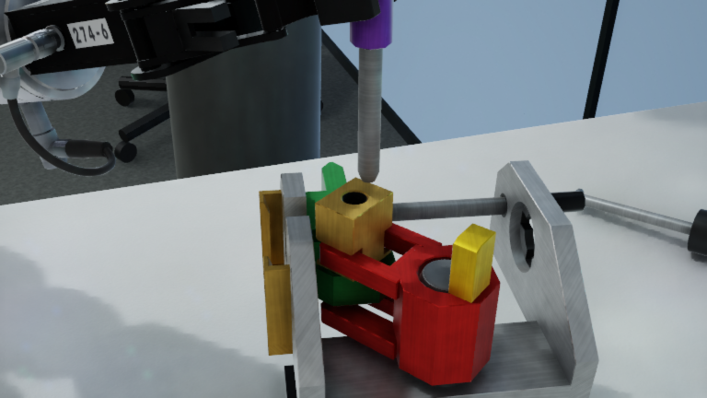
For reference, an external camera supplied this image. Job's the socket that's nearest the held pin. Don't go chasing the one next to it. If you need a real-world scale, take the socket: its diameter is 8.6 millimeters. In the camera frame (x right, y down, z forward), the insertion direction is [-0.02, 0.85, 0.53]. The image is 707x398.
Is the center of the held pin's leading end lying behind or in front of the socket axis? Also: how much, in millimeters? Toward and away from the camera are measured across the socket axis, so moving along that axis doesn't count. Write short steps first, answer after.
Bottom at (368, 179), socket at (354, 197)
Gap along the axis ≈ 4.8 mm
Pushed straight in, it lands at (367, 191)
Its miss has a component of 6.8 px away from the viewer
Scale that way ≈ 1.44 px/mm
Offset = 6.8 / 1.44 = 4.7 mm
=> 4.7 mm behind
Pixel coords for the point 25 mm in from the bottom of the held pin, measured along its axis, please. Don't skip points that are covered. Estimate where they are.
(369, 117)
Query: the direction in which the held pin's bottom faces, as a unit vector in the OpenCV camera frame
[-0.01, 0.86, 0.52]
